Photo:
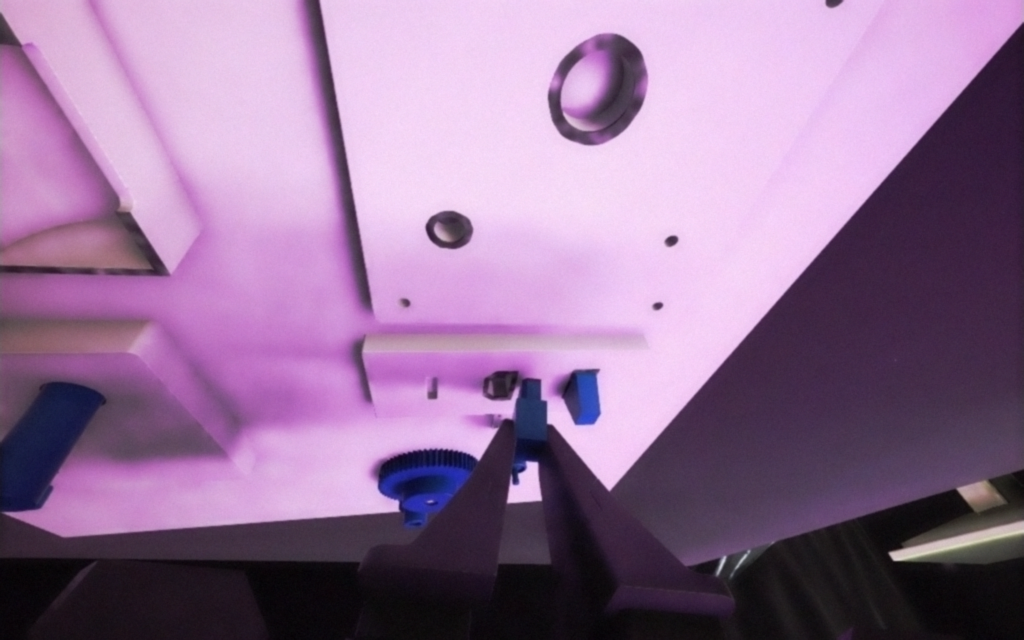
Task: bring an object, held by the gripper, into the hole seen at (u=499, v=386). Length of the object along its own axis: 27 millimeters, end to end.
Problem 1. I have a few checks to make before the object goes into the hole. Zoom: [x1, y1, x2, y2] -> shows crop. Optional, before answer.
[450, 330, 610, 490]
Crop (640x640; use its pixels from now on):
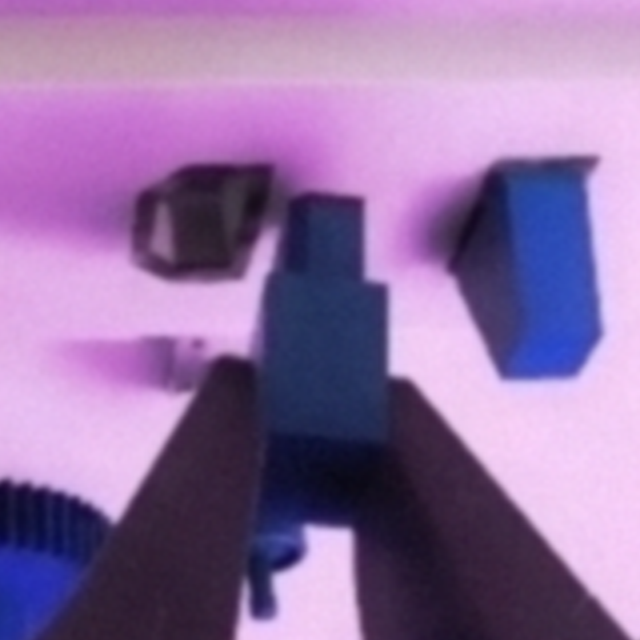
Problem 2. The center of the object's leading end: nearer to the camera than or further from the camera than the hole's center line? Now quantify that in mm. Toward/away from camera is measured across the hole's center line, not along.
4.1 mm nearer
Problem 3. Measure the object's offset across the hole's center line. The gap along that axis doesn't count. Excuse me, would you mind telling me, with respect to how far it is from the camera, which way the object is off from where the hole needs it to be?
Too near the camera
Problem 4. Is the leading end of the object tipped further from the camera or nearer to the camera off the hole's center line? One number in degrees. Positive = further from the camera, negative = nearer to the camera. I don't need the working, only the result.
-1
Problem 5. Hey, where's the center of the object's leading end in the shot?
[316, 235]
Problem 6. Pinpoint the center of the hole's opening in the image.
[197, 226]
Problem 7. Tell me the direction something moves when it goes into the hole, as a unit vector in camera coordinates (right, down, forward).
[-0.12, -0.74, 0.66]
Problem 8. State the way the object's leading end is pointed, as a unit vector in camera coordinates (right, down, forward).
[0.06, -0.76, 0.65]
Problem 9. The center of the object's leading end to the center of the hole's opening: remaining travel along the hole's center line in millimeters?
5.7 mm
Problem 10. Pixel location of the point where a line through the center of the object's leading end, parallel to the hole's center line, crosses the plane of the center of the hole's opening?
[308, 189]
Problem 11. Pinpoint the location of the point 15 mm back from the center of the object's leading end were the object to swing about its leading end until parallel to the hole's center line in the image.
[338, 365]
